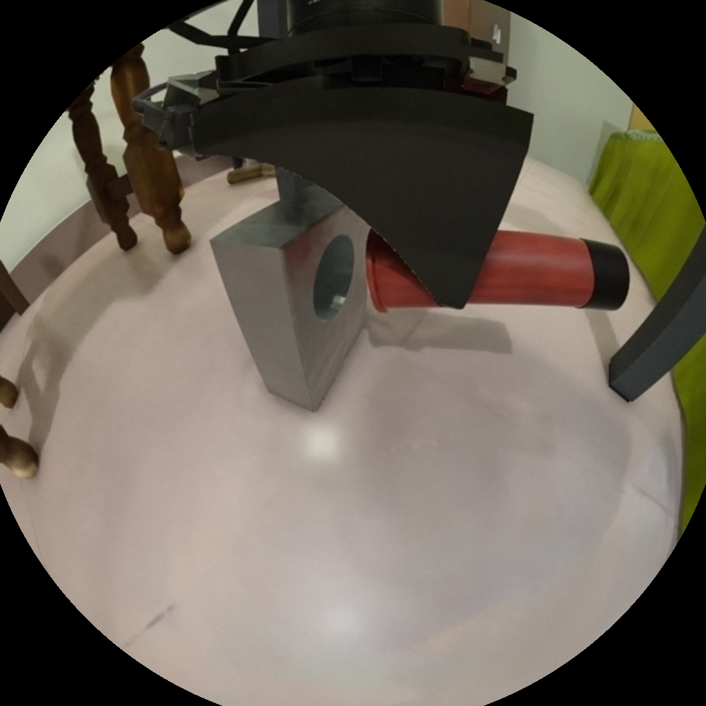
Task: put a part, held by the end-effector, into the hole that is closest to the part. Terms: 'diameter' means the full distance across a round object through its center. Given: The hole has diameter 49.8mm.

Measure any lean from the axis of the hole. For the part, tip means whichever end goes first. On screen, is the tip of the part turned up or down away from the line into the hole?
down

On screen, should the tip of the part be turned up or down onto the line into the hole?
up

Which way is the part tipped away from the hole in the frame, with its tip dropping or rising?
dropping

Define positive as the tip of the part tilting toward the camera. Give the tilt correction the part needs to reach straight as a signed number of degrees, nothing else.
2

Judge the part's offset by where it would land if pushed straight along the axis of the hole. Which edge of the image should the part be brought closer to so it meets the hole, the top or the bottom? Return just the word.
bottom
